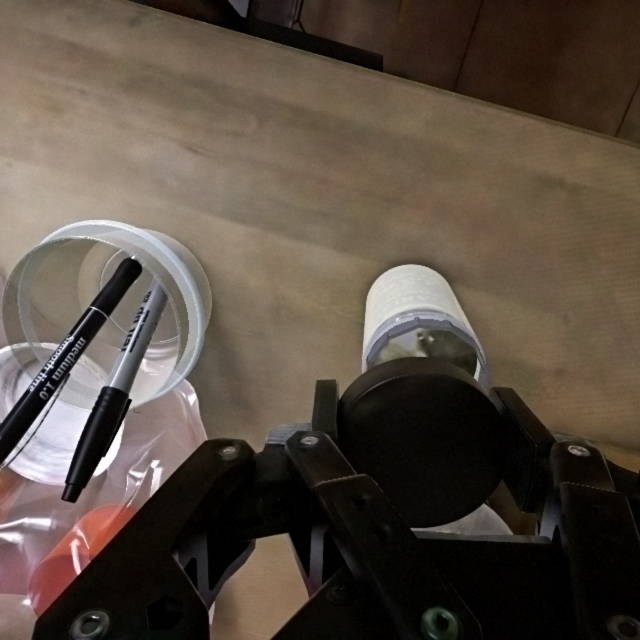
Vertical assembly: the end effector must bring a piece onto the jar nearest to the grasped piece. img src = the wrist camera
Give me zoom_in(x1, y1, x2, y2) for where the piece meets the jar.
zoom_in(260, 260, 570, 570)
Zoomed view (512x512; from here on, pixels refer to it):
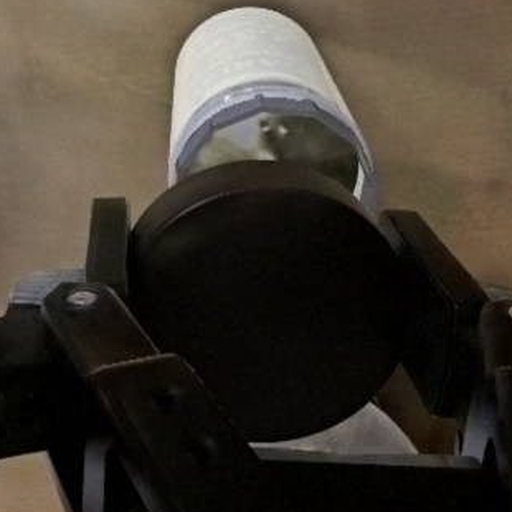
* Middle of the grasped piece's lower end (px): (253, 284)
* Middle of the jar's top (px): (275, 203)
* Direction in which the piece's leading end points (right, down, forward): [0.02, -0.28, 0.96]
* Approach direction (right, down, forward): [0.09, -0.29, 0.95]
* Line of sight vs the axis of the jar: 25°
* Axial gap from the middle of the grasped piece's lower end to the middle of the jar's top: 32.2 mm
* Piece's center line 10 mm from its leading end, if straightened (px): (258, 312)
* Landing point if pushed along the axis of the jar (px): (241, 213)
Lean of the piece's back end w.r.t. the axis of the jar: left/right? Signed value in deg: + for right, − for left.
+4
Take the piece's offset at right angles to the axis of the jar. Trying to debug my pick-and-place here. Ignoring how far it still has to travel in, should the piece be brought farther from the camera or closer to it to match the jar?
Closer
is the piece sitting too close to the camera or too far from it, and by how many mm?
too far from the camera, 1.0 mm
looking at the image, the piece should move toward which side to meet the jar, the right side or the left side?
the right side
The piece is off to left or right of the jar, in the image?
Left
